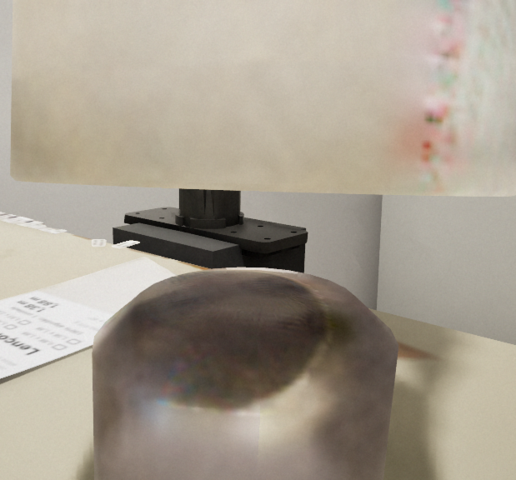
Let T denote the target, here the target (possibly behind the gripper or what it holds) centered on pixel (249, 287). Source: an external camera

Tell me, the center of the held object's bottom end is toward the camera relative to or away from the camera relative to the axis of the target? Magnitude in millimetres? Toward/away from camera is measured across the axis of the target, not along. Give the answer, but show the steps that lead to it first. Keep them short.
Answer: Lower end at [260, 186], target at [249, 287]
Gap along the axis ≈ 23.4 mm
Pushed straight on, it lands at [258, 278]
Its miss has a component of 9.9 px away from the camera
Scale that way ≈ 1.19 px/mm
Offset = 9.9 / 1.19 = 8.3 mm
Answer: 8.3 mm away
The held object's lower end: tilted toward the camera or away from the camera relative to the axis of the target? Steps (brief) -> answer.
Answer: If it were straight, the held object would be seen about 82° from end-on
It's seen about 89° from end-on
Its rear end leans 89 - 82 = 7° away from the camera, so its lower end points toward the camera
Answer: Toward
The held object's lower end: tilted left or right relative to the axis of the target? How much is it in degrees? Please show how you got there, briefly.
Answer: Lower end at [260, 186]
30 mm back along its center line: [266, 61]
If it were straight, that would be at [264, 59]
The difference has a component of 1.8 px right
At about 4.25 px/mm, that's 1.8 / 4.25 = 0.4 mm
Its rear end leans asin(0.4 / 30) = 1° that way, so its lower end points left
Answer: 1 deg left
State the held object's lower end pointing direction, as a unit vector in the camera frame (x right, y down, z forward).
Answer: [-0.03, 0.99, 0.10]
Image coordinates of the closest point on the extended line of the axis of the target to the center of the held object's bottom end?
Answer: [252, 191]
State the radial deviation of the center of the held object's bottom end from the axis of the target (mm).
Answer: 8.6
